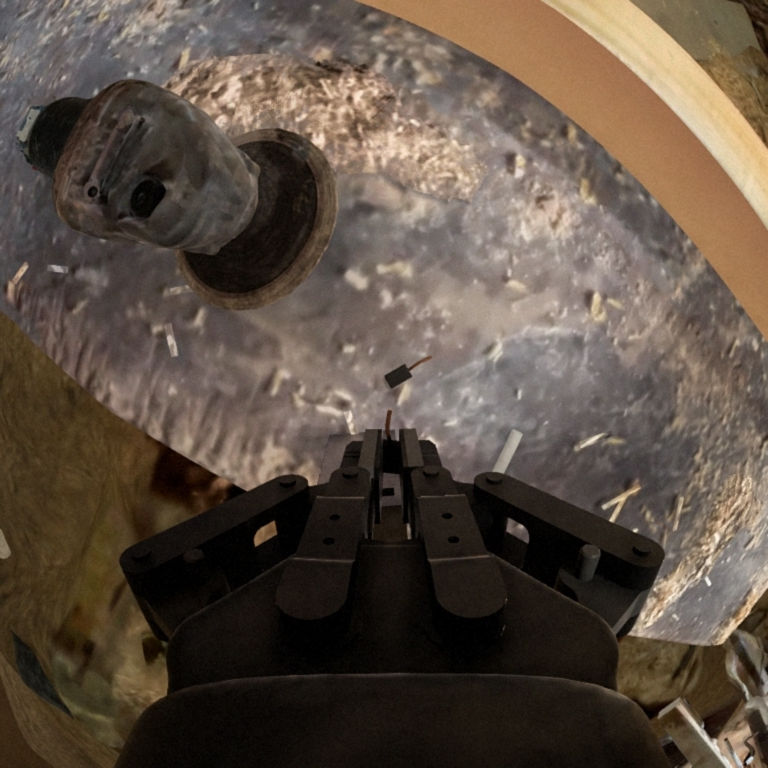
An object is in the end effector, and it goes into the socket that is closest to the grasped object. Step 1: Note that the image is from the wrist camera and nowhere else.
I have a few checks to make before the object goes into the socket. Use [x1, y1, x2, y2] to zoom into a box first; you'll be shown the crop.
[340, 410, 450, 520]
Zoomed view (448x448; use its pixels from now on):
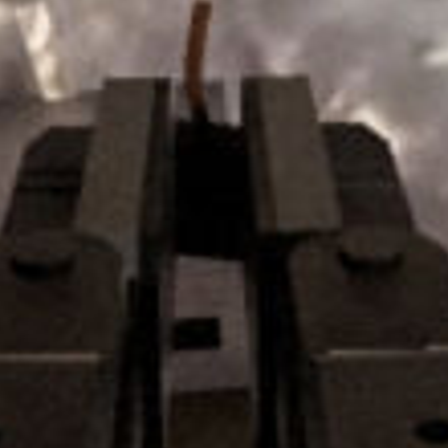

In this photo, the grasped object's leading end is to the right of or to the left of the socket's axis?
right

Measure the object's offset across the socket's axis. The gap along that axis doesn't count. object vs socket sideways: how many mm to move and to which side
4 mm, left

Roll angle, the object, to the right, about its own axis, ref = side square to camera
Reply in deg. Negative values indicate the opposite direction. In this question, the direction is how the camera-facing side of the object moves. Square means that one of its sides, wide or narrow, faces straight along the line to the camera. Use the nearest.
-12

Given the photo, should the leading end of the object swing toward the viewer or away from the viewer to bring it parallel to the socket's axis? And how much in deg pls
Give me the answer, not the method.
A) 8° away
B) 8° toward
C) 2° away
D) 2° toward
B

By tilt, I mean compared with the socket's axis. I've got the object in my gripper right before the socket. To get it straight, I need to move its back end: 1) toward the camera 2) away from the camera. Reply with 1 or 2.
2

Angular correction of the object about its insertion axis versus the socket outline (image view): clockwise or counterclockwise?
counterclockwise

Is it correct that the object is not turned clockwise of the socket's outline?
No

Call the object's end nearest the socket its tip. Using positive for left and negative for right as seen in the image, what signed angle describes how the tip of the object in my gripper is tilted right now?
3°

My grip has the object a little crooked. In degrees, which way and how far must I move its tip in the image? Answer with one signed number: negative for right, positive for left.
-3°

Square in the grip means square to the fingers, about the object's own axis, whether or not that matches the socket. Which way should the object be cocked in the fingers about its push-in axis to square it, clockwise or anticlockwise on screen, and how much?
anticlockwise, 12°

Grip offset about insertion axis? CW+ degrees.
+12°
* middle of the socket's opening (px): (175,335)
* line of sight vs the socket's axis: 59°
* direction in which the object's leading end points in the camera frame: [0.02, 0.91, 0.41]
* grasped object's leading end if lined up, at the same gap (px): (166,248)
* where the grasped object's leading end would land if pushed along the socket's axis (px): (215,332)
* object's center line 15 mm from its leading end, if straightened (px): (196,115)
